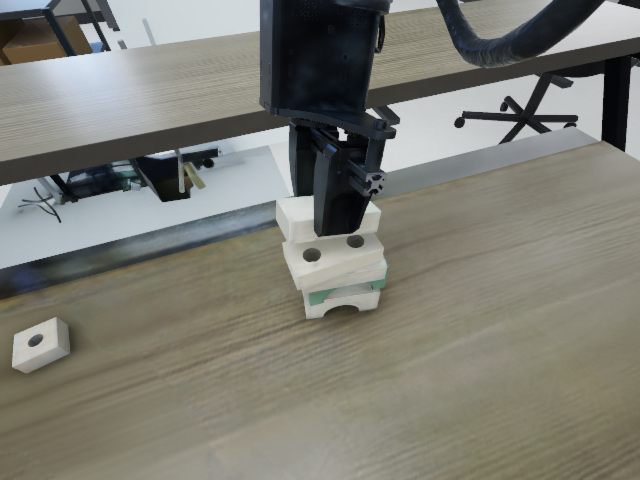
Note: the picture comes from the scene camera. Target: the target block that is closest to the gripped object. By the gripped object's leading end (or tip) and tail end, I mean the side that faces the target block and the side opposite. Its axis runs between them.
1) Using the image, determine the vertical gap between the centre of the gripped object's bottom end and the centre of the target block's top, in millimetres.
9.5 mm
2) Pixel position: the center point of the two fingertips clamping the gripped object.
(322, 217)
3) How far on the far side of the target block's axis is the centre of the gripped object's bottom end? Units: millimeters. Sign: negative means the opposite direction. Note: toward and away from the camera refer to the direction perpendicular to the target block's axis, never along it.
7.8
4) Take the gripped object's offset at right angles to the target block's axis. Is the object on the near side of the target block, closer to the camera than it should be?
No
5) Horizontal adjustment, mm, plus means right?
3.7 mm
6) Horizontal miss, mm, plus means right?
-3.7 mm
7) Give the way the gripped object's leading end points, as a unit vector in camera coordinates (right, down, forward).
[-0.08, 0.84, 0.54]
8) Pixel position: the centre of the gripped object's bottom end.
(326, 226)
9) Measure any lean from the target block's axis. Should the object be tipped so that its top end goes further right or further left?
left
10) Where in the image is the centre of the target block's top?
(332, 245)
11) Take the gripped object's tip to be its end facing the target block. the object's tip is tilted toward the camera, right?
yes
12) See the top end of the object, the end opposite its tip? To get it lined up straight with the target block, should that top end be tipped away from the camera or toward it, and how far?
Toward the camera, 16.5 degrees.
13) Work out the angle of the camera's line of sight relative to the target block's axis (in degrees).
39.9°
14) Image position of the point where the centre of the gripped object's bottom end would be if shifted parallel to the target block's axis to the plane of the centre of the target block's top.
(326, 236)
